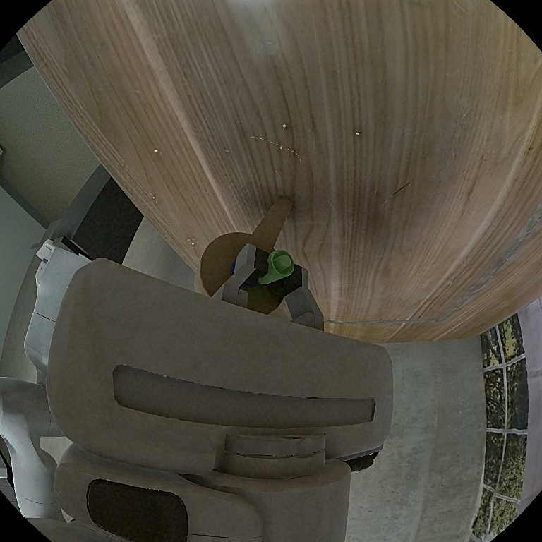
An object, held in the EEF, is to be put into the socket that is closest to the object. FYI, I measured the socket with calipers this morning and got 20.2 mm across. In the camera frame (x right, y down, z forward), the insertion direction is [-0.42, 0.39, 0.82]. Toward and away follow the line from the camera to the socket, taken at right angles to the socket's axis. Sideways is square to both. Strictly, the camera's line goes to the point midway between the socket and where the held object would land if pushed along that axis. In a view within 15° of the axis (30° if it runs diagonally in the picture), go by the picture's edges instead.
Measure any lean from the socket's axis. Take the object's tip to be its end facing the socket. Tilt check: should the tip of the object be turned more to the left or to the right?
right
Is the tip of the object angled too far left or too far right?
Too far left
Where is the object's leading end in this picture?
x=262, y=273
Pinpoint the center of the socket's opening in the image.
x=246, y=272
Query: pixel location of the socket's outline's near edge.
x=237, y=281
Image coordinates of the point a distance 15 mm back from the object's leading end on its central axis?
x=275, y=266
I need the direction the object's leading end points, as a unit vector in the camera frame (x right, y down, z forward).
[-0.54, 0.29, 0.79]
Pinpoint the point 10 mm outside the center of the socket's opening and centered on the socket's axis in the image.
x=251, y=266
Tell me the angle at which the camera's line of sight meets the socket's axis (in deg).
30.5
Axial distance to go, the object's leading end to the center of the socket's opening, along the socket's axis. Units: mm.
6 mm
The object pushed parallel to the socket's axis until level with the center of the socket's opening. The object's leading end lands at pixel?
x=259, y=276
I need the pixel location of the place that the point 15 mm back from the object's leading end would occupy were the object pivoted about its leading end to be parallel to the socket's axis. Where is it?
x=272, y=264
